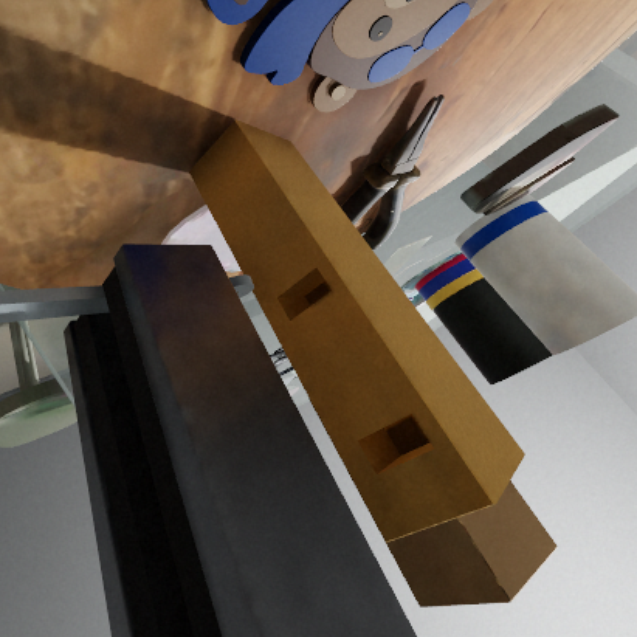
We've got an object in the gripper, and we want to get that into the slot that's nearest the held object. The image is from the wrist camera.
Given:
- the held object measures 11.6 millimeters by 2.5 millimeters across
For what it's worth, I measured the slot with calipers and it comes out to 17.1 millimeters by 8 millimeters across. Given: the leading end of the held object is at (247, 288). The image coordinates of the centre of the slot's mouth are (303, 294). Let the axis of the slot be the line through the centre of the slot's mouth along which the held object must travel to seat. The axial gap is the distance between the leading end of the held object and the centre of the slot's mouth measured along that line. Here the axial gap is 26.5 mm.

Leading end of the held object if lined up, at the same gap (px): (249, 297)
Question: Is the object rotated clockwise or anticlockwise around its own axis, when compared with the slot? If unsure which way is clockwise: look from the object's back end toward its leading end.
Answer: Clockwise
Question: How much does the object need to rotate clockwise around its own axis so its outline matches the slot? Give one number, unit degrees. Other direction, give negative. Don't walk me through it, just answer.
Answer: -6
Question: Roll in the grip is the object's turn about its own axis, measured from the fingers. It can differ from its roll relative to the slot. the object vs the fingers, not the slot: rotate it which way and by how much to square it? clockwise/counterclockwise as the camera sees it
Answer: counterclockwise, 6°
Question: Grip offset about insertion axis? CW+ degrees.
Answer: +6°
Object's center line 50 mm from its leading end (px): (61, 302)
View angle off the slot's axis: 31°
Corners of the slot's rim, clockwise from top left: (277, 297), (316, 267), (331, 290), (290, 321)
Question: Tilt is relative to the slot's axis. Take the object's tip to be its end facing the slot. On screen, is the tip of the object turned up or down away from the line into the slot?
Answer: up
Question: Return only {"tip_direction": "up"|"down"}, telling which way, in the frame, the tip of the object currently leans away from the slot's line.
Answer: {"tip_direction": "up"}
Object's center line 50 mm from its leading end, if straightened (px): (79, 293)
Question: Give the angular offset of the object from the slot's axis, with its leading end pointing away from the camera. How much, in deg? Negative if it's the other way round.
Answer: -8
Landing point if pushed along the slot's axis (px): (300, 287)
